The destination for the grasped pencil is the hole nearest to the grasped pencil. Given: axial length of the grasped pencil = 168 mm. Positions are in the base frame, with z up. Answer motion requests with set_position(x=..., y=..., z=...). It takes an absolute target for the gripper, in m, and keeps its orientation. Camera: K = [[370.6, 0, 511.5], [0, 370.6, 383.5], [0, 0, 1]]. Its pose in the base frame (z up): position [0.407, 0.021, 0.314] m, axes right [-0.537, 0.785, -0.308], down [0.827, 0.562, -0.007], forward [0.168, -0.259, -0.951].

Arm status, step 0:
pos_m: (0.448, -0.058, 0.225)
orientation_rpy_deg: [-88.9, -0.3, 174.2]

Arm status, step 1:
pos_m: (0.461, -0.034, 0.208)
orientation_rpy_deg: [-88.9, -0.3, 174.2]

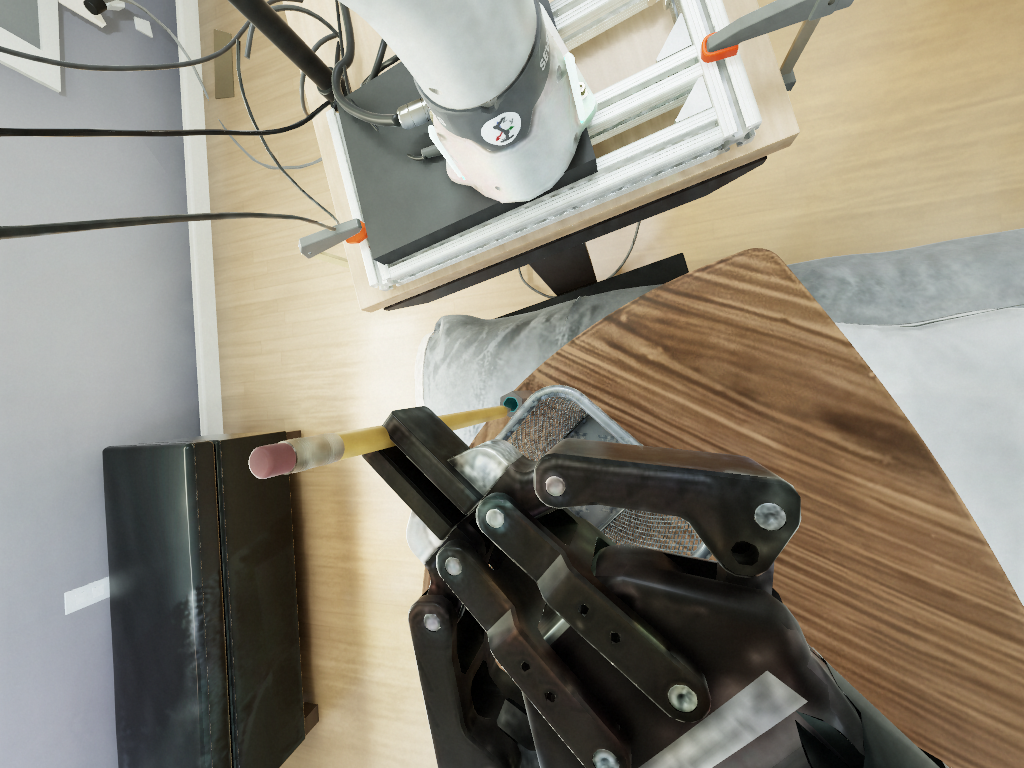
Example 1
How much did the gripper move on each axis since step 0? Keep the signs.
(0.013, 0.024, -0.017)

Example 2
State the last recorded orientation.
[-88.9, -0.3, 174.2]

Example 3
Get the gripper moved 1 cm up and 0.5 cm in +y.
set_position(x=0.461, y=-0.029, z=0.218)

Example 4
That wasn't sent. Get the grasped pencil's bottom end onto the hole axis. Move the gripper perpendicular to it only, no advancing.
set_position(x=0.460, y=-0.038, z=0.208)
